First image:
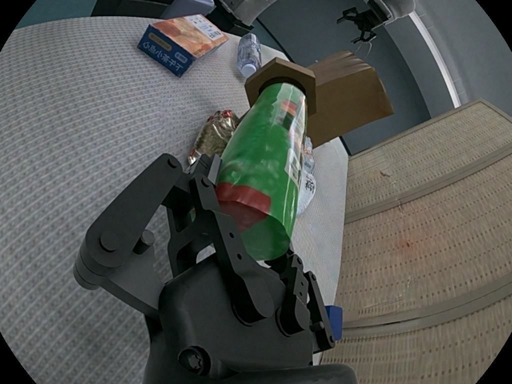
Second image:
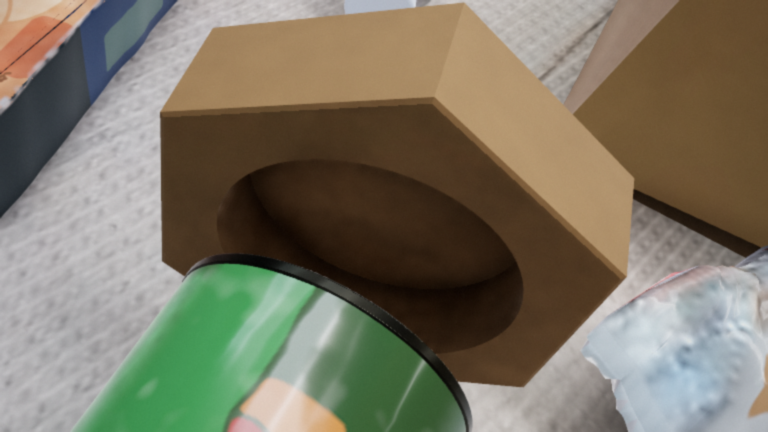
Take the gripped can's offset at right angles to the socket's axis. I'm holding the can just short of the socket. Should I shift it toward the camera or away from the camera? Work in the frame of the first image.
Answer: I should shift it away from the camera.
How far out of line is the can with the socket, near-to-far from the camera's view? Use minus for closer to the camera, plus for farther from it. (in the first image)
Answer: -3 mm
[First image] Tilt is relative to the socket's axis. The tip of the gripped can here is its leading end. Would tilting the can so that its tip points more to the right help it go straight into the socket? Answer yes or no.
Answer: no
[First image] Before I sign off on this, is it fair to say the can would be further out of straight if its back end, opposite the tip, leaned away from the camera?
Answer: No
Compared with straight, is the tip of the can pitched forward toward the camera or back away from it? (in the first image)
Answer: The tip is pitched back away from the camera.
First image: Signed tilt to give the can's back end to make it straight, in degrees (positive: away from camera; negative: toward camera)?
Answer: +8.0°
